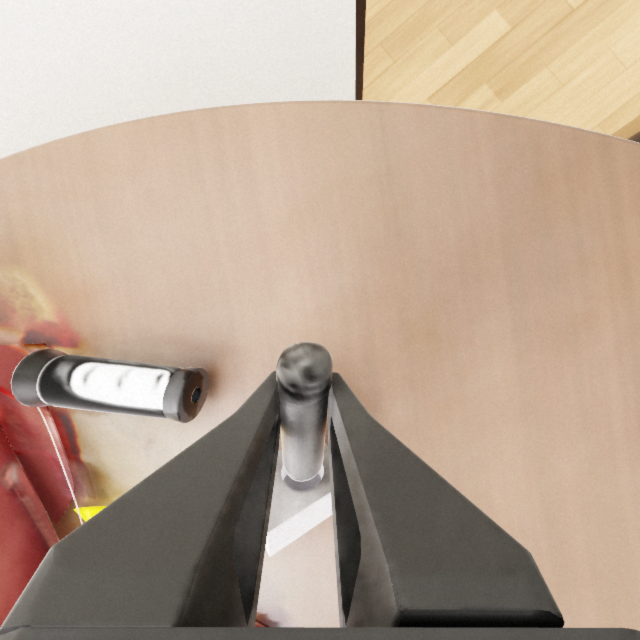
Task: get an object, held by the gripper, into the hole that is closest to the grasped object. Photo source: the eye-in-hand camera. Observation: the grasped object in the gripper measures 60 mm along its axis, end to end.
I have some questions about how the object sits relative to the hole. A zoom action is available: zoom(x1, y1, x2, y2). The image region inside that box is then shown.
zoom(200, 360, 410, 570)
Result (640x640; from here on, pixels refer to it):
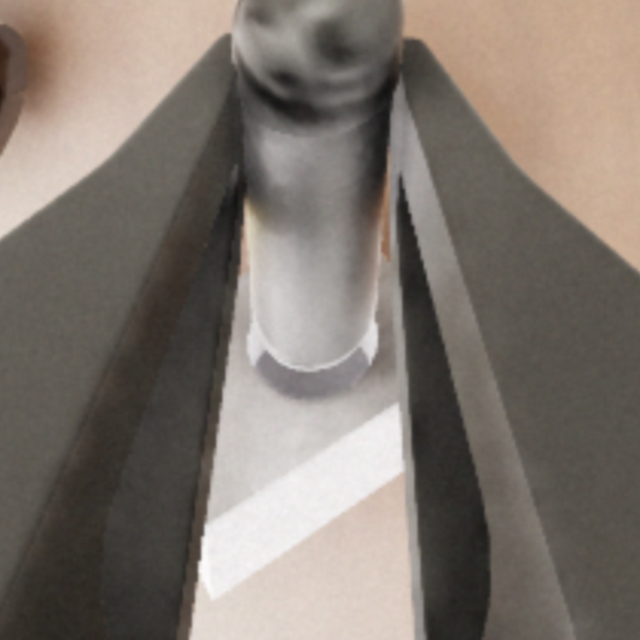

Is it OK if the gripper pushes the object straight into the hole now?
Yes. It's lined up and straight, so guide it straight in.

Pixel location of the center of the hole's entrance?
(312, 337)

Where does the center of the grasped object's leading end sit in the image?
(312, 323)

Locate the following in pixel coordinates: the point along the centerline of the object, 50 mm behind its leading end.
(313, 58)

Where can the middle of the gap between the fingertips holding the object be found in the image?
(321, 77)

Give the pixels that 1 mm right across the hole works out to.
7.5

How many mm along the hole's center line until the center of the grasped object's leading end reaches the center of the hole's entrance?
2.4 mm

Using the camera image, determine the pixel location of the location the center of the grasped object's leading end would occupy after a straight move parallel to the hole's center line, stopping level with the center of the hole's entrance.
(311, 333)
